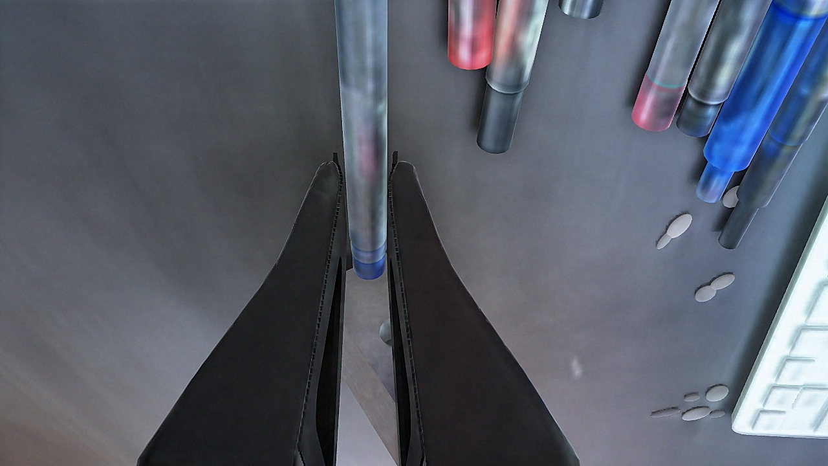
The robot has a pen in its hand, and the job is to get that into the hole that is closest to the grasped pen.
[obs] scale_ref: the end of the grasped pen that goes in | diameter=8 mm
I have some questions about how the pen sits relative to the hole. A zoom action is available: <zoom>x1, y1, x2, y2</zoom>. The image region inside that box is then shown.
<zoom>260, 200, 490, 430</zoom>
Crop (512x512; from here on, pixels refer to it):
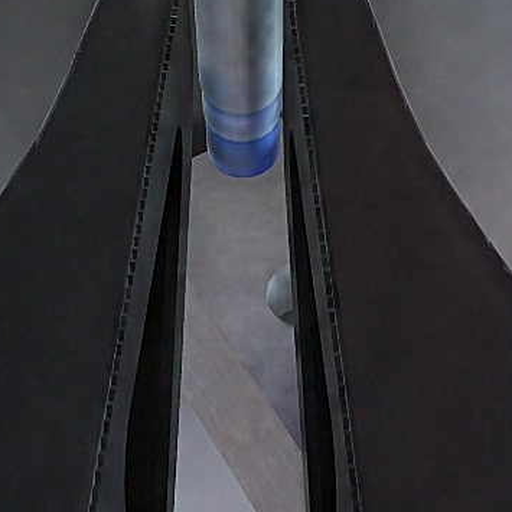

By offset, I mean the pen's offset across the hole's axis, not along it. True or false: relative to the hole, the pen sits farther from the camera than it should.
True

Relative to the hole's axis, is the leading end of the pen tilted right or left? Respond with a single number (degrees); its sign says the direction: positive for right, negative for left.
0

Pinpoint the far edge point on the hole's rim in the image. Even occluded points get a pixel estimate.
(306, 259)

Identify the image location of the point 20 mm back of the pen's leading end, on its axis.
(239, 27)

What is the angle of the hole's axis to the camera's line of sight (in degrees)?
32 degrees

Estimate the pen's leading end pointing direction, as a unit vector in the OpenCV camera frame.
[-0.03, 0.64, 0.77]

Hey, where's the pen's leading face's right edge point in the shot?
(279, 151)

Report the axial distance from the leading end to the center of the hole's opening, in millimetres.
21.8 mm

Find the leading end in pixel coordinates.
(243, 152)

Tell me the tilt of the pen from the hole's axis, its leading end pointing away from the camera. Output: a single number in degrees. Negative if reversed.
0

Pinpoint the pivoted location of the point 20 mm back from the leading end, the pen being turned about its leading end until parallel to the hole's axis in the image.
(239, 26)

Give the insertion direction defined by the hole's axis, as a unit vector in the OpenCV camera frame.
[-0.03, 0.64, 0.76]

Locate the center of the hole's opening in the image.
(306, 293)

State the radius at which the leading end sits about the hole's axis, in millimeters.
8.0 mm
